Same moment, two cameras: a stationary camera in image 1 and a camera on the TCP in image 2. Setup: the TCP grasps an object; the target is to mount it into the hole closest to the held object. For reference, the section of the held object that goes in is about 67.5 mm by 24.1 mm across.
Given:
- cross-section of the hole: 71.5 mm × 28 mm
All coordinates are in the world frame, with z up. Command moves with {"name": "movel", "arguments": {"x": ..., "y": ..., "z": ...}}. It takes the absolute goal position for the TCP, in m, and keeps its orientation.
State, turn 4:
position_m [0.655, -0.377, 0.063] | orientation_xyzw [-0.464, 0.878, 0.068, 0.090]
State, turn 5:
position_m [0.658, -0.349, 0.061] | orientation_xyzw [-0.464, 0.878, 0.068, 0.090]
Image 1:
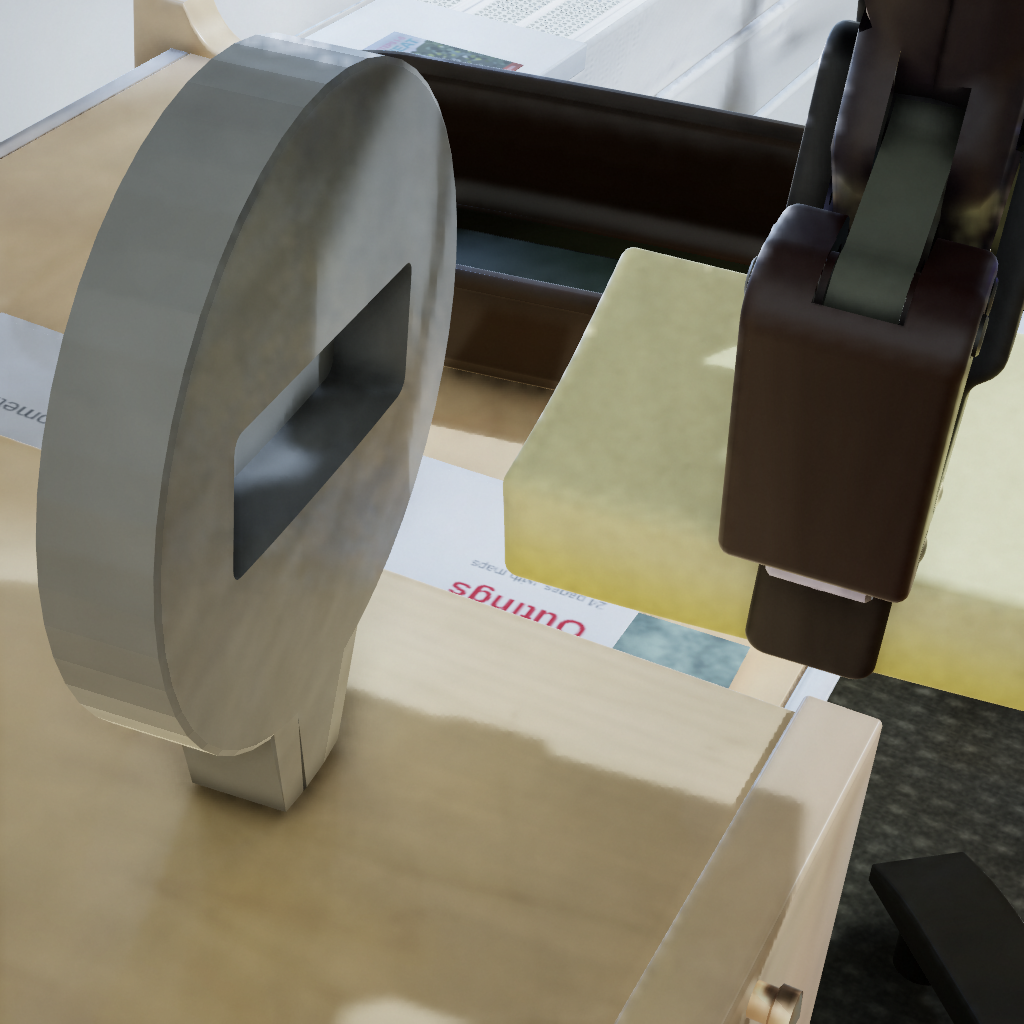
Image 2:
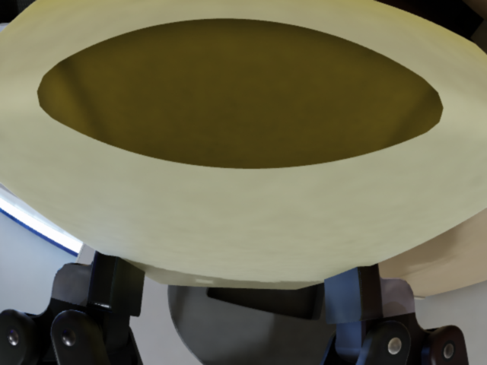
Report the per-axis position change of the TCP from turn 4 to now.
[0.003, 0.028, -0.002]
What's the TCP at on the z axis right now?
0.061 m
